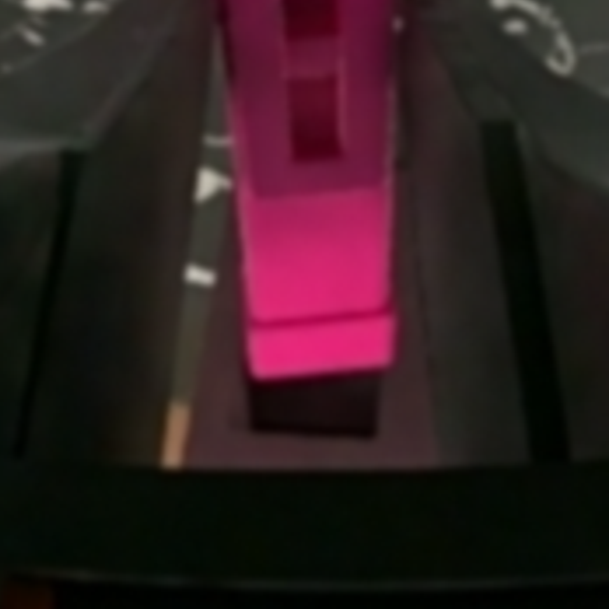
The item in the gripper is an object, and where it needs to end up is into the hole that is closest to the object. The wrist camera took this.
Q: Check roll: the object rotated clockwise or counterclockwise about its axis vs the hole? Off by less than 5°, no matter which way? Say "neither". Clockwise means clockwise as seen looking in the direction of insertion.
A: Counterclockwise

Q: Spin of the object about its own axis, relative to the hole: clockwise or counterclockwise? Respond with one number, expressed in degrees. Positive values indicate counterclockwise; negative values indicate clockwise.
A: 11

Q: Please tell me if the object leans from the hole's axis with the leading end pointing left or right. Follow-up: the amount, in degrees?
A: Left, 1°

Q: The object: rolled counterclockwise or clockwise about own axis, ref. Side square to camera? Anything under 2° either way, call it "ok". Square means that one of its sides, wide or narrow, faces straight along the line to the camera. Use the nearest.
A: Counterclockwise

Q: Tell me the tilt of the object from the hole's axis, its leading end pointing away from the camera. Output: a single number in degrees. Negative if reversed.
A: 0

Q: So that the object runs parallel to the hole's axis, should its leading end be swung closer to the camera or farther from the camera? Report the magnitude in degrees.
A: 0°

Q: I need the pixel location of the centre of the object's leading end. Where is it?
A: [319, 338]

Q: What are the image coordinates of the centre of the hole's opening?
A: [306, 391]

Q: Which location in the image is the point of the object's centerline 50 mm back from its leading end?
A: [313, 155]

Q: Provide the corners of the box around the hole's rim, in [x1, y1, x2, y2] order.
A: [225, 344, 383, 440]

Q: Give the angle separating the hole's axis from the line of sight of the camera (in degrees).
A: 29°

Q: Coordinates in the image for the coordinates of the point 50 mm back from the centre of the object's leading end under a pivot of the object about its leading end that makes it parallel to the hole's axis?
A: [310, 155]

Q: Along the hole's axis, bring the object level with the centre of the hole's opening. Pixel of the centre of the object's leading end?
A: [321, 391]
